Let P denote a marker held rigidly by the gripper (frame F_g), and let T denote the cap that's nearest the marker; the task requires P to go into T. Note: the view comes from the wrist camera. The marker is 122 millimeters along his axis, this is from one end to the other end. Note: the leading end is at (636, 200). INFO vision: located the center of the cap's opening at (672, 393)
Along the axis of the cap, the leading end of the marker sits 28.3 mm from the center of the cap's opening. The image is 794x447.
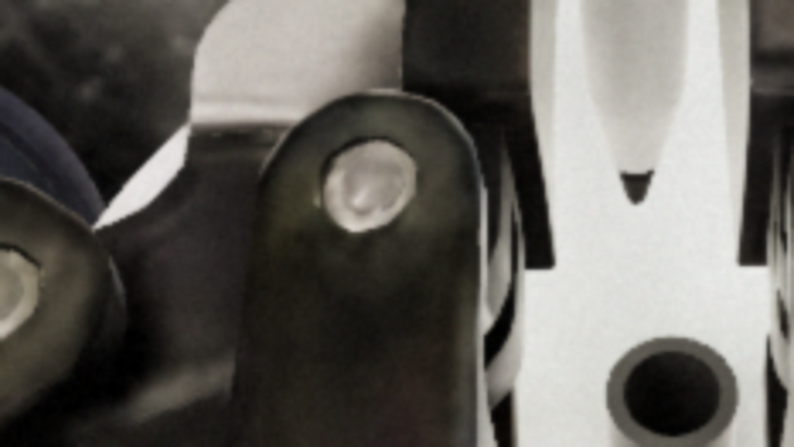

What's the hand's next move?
Shift the marker 3.6 mm to the right and 1.9 mm nearer to the camera. Then guide it straight in.

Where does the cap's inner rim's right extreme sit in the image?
(720, 394)

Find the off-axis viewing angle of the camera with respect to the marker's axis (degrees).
36°

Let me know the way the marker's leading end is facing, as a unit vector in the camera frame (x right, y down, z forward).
[-0.02, 0.68, 0.74]

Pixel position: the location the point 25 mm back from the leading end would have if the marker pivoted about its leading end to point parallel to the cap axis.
(637, 6)

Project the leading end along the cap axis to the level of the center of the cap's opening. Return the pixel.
(635, 375)

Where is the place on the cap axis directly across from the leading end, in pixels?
(677, 219)
